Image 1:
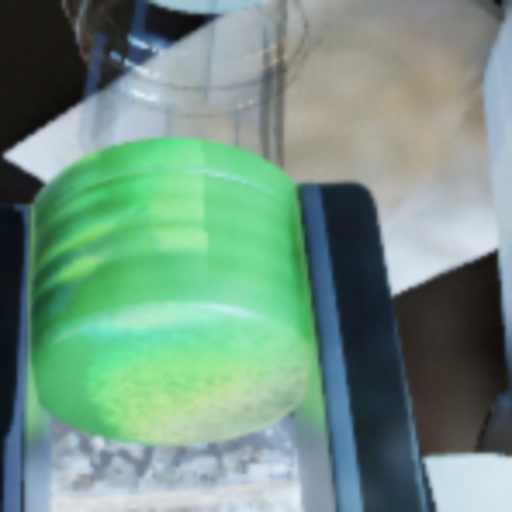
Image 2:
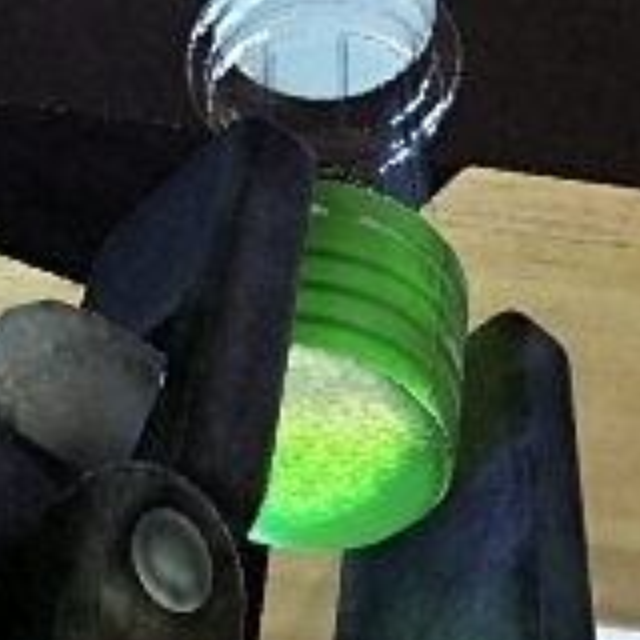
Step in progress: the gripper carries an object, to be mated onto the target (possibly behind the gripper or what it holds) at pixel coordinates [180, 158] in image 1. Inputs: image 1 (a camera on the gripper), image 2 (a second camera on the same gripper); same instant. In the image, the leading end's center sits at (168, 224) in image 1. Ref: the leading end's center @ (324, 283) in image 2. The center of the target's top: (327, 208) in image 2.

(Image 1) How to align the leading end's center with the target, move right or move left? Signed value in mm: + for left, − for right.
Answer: -0.4

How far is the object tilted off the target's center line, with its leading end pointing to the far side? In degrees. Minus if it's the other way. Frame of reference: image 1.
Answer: 7

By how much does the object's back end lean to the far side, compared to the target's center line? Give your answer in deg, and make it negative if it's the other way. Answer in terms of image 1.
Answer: -7

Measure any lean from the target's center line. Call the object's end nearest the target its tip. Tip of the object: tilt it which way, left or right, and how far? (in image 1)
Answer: 6° to the right

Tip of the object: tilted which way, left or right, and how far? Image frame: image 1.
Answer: 6° to the left

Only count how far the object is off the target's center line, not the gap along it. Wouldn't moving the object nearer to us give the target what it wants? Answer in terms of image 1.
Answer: No

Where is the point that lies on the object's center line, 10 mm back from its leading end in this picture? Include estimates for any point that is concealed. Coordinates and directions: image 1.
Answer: (170, 313)

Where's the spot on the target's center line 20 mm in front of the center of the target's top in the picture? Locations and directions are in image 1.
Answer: (159, 340)

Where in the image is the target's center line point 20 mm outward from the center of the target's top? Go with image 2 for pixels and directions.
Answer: (330, 388)

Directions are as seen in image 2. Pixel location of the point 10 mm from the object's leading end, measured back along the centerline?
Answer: (306, 377)

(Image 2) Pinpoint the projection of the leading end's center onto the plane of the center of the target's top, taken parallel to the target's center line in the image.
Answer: (323, 215)

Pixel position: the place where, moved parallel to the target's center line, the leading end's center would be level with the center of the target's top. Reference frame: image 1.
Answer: (176, 153)
